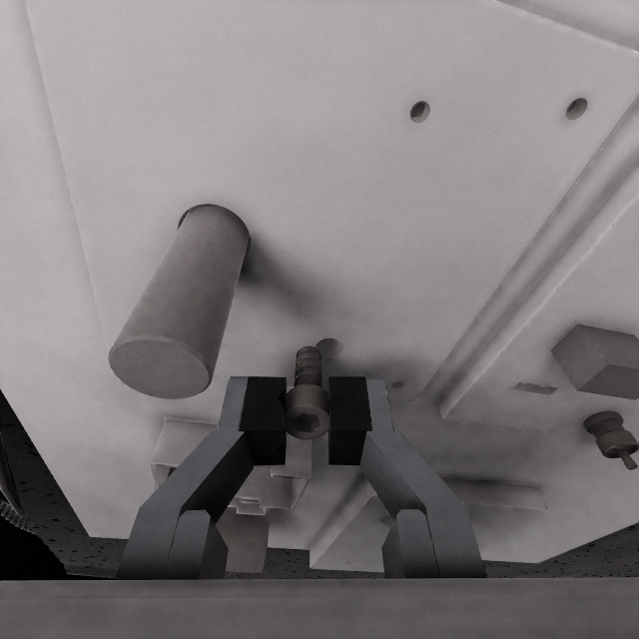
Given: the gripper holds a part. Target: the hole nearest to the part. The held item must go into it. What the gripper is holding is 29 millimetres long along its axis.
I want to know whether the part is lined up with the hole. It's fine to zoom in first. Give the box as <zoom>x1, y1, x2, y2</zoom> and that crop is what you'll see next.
<zoom>210, 310, 370, 470</zoom>
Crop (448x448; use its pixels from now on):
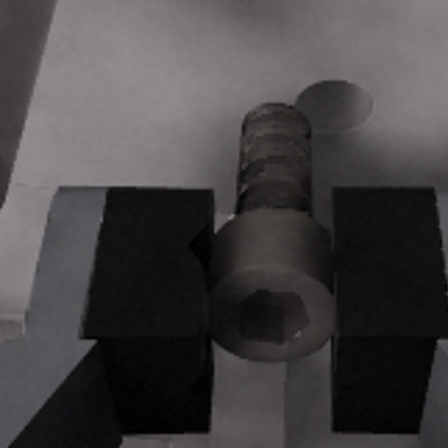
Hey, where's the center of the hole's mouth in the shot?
(333, 108)
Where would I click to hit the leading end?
(276, 129)
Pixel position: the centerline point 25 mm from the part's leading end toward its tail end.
(271, 289)
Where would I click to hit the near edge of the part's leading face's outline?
(275, 100)
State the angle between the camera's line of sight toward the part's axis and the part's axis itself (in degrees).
37.0°
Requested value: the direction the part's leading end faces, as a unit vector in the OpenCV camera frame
[-0.01, -0.52, 0.86]
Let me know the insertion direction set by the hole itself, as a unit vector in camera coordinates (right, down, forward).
[-0.01, -0.68, 0.73]
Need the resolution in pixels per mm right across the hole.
8.6
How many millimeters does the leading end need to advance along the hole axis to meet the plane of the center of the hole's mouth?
1.6 mm
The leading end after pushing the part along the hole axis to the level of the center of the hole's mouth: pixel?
(276, 118)
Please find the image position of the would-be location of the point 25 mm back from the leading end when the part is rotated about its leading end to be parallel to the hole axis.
(273, 323)
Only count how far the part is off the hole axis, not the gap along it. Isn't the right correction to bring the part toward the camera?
Yes
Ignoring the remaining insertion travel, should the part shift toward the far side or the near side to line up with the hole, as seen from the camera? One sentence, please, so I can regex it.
It should shift toward the near side.
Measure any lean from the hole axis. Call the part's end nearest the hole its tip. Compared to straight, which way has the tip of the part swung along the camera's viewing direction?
Away from the camera
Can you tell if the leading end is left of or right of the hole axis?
left
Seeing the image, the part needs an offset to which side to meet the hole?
The right
